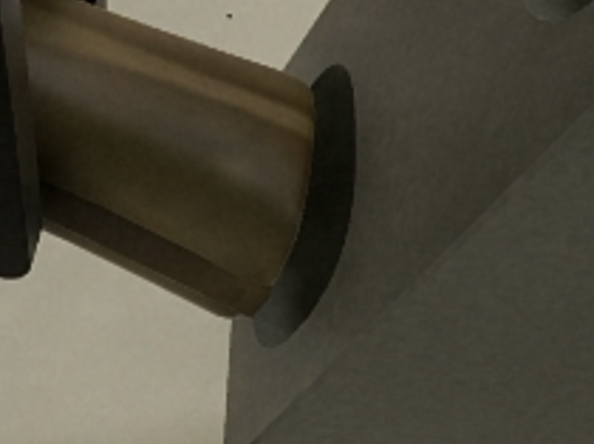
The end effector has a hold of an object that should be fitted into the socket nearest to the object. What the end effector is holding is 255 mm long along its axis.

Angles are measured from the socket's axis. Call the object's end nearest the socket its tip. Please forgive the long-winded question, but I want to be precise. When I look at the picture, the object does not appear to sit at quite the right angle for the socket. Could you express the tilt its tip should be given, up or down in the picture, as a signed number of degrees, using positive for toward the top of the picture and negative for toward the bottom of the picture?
+4°

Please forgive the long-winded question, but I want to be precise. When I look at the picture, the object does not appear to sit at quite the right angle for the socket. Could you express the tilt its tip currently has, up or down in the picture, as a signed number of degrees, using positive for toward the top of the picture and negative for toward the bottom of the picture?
-4°

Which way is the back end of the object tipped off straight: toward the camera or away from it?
The back end is tipped away from the camera.

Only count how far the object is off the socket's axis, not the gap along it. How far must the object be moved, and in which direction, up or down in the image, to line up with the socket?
1 mm up

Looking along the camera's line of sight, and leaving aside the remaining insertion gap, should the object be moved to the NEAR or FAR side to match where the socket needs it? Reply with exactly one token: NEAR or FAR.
FAR

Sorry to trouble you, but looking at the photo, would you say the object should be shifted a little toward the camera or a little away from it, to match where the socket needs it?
away

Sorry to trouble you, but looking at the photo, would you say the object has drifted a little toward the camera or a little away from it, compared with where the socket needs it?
toward
